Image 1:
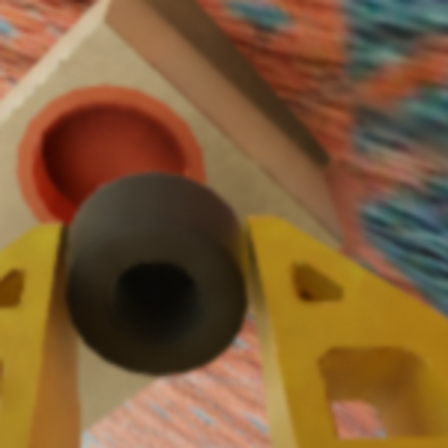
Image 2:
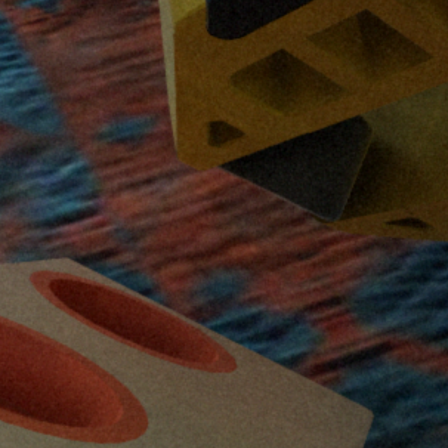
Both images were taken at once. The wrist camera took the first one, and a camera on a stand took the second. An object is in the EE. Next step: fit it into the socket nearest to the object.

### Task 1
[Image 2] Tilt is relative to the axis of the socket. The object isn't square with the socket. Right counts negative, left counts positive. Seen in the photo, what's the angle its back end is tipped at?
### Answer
-2°
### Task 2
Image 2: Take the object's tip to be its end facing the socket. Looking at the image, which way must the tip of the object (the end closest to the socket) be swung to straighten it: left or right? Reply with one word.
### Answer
right
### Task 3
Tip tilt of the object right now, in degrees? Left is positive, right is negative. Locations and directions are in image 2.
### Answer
+2°
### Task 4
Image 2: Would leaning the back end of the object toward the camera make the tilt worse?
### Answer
No
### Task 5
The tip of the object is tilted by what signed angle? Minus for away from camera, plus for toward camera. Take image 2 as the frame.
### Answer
+3°
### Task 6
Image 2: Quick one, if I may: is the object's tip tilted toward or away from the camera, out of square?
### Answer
Toward
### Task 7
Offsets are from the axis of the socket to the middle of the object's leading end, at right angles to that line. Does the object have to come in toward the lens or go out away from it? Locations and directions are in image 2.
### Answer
in
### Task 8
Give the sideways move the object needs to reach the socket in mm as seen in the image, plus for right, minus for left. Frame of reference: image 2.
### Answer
-7.7 mm
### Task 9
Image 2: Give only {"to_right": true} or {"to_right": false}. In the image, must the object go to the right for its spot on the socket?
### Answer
{"to_right": false}
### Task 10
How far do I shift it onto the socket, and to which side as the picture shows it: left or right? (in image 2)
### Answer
7.7 mm to the left
